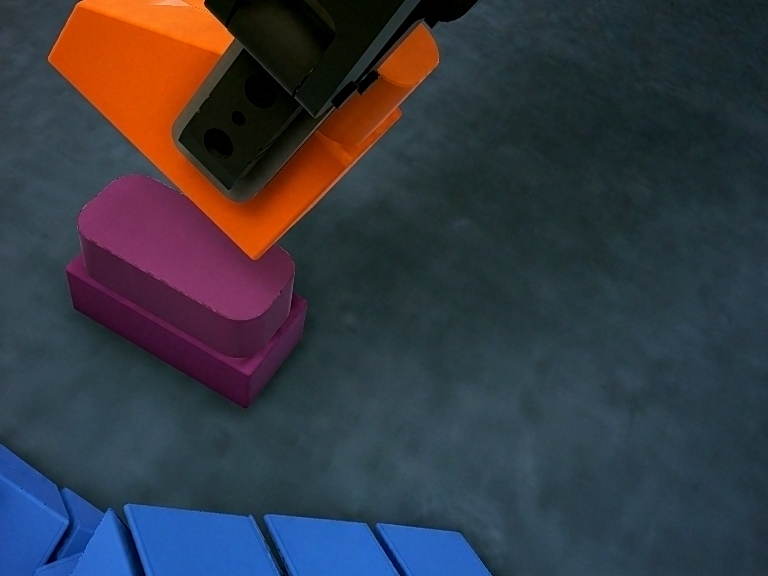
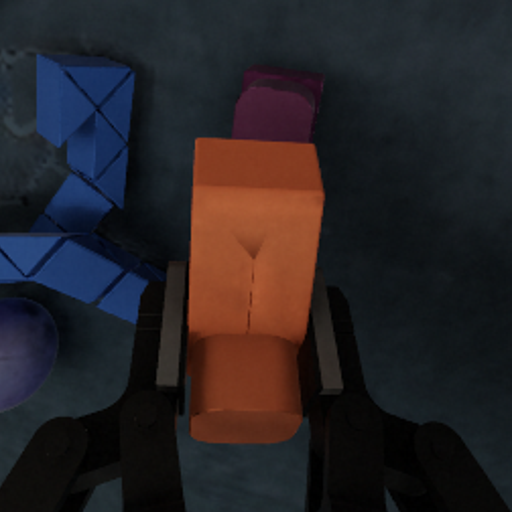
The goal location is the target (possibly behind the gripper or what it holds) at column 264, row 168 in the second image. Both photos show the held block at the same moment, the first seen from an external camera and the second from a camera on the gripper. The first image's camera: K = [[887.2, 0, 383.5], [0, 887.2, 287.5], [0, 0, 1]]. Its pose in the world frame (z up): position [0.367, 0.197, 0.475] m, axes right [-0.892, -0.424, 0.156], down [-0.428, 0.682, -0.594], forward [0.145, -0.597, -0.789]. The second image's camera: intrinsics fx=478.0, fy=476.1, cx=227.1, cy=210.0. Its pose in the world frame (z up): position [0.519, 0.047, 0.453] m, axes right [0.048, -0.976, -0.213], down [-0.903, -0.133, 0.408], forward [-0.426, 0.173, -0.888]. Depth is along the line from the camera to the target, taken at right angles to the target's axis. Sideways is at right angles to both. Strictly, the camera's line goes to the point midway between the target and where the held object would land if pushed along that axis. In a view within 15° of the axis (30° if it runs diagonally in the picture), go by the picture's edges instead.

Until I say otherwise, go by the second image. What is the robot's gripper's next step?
Swing the held block's back end 19.1° left and 20.0° toward the camera, pivoting on its leading end. Move the held block 2 mm toward the camera. Then guide it straight on.
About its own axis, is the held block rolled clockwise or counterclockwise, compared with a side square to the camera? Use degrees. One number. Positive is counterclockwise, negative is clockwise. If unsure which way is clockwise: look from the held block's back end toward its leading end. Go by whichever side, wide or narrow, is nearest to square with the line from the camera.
-6.7
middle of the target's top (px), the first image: [186, 242]
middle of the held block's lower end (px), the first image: [189, 137]
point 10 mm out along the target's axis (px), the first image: [185, 218]
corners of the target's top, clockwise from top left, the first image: [61, 224], [130, 163], [308, 260], [249, 331]
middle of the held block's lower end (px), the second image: [244, 218]
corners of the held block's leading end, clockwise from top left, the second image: [195, 135], [316, 142], [278, 277], [191, 273]
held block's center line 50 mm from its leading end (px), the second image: [249, 379]
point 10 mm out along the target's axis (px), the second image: [260, 177]
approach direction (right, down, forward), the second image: [0.21, -0.41, 0.89]
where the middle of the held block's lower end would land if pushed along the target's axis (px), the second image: [263, 173]
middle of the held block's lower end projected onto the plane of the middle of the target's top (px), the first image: [192, 246]
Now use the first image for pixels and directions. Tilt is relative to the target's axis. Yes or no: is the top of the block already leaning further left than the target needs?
no
